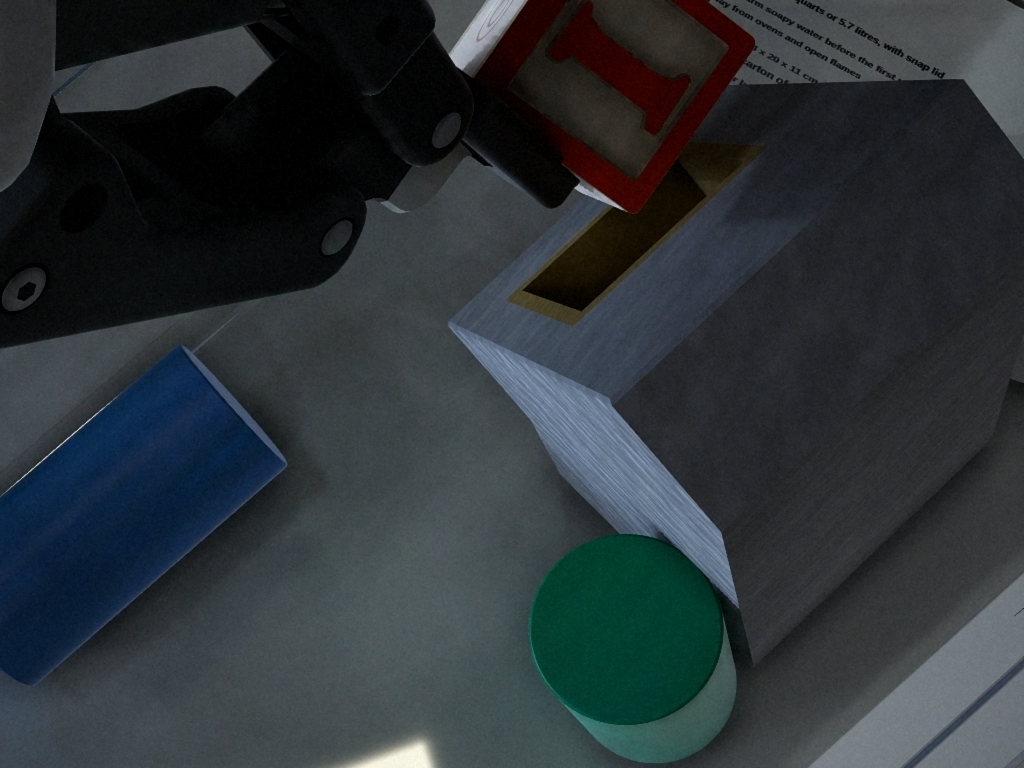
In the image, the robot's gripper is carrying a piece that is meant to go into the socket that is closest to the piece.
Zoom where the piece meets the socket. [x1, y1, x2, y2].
[420, 0, 1000, 580]
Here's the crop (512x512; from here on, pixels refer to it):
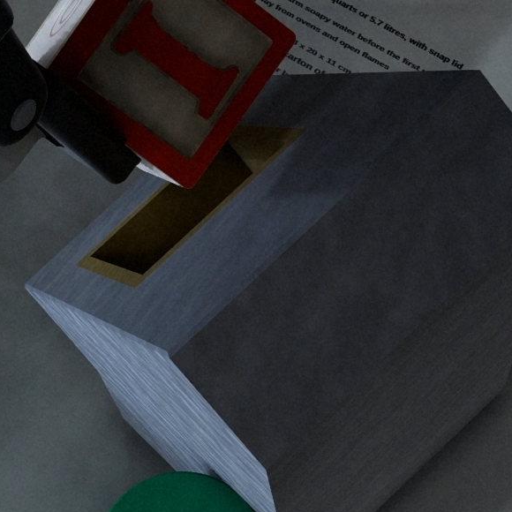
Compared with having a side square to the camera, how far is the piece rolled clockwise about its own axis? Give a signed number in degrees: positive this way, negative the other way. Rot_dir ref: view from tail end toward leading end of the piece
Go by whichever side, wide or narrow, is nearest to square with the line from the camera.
-6
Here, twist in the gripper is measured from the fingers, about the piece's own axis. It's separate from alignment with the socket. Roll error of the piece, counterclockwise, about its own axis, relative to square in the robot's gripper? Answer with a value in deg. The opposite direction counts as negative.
+1
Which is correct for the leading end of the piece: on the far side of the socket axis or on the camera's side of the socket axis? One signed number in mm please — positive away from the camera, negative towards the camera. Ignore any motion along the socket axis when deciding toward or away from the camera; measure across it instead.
+4.2
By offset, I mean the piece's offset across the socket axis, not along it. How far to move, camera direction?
4.2 mm toward the camera.
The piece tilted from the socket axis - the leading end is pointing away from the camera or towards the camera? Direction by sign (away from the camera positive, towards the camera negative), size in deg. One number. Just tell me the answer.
+2
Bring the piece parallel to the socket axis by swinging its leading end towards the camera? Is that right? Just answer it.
yes
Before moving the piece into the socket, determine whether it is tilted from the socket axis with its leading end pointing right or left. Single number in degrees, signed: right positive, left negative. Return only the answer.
+14
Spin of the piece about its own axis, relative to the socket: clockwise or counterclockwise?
clockwise
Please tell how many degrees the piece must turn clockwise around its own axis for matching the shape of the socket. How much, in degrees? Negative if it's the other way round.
-4
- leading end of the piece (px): (218, 108)
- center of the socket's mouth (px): (184, 200)
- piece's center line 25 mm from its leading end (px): (97, 17)
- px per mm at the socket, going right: 6.1
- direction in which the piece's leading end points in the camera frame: [0.79, 0.55, 0.26]
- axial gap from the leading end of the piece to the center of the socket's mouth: 7.3 mm
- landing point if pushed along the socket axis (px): (246, 142)
